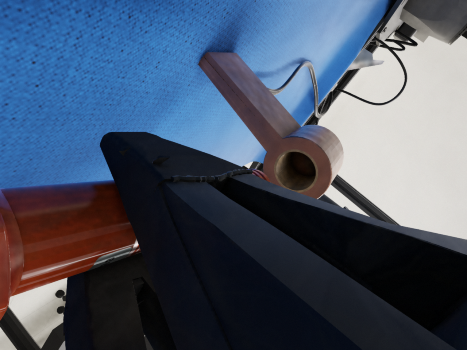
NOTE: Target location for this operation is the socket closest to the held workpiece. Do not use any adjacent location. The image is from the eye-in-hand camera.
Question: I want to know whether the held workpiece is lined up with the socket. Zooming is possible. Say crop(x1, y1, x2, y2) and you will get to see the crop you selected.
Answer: crop(190, 80, 350, 240)
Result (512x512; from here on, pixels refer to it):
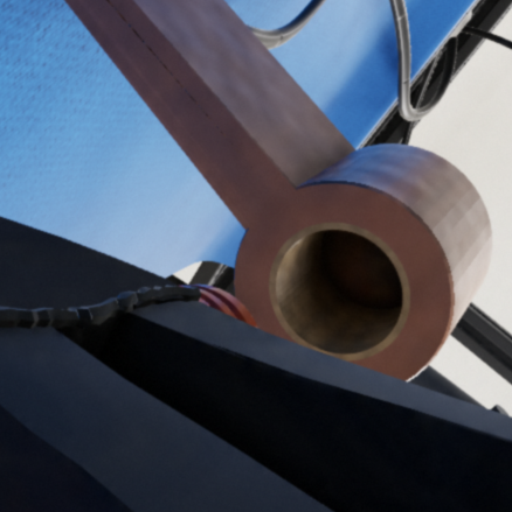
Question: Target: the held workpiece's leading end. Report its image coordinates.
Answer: (202, 355)
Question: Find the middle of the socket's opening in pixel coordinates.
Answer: (337, 292)
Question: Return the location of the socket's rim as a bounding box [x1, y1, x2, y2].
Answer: [275, 229, 402, 353]
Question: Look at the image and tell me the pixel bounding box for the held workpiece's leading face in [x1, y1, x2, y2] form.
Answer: [141, 284, 267, 426]
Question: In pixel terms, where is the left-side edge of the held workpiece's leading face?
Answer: (141, 342)
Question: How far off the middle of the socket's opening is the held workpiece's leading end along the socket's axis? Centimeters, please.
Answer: 3.3 cm
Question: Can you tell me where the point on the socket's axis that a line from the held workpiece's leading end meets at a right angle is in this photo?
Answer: (252, 375)
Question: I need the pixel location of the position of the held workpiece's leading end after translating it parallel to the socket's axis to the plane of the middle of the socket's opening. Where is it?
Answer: (295, 277)
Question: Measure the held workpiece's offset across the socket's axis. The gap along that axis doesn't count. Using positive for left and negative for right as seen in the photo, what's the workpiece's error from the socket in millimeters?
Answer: +6 mm
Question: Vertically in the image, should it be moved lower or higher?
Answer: Lower
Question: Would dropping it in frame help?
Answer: Yes
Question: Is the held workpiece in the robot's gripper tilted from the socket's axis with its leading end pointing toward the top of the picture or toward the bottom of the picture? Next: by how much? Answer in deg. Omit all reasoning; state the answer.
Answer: 14 deg down
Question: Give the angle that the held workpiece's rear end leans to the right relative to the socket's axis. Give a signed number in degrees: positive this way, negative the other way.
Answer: -5
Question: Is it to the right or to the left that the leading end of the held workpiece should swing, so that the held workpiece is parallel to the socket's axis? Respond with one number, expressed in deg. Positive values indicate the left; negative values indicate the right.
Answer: 5
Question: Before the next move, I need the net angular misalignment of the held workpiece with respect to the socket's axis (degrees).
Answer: 15
